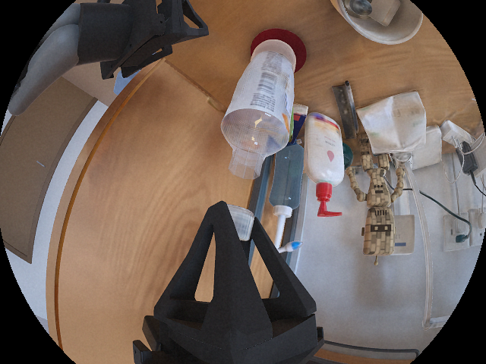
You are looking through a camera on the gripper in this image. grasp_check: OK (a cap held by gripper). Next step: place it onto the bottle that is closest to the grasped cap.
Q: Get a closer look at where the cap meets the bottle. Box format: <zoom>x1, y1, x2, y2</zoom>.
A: <zoom>190, 150, 290, 250</zoom>
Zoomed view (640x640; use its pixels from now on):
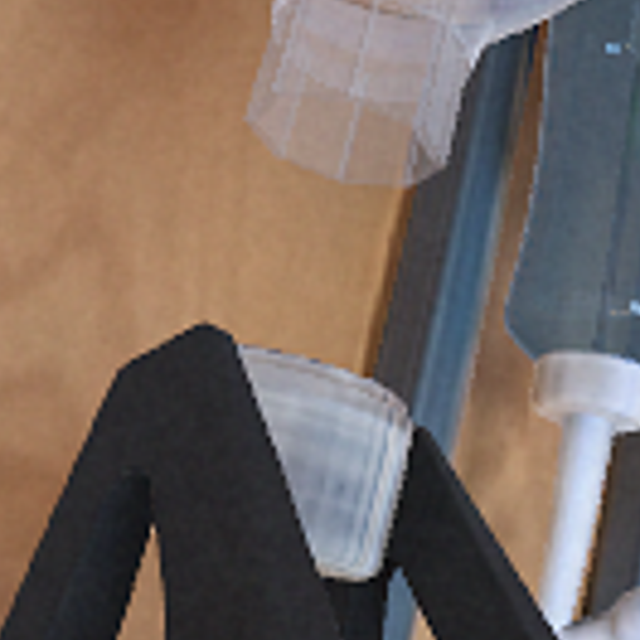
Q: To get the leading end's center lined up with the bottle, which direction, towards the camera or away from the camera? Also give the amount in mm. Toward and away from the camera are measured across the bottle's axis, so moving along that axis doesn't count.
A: towards, 2 mm
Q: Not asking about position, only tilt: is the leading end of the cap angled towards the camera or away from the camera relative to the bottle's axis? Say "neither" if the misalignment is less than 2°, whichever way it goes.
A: neither
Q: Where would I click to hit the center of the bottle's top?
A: [344, 142]
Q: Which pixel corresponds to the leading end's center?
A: [285, 380]
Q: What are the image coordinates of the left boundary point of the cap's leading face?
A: [164, 349]
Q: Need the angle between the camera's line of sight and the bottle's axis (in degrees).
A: 65°
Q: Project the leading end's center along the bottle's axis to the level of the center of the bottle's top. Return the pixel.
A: [346, 148]
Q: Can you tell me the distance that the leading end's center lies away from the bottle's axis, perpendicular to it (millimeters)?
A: 2 mm
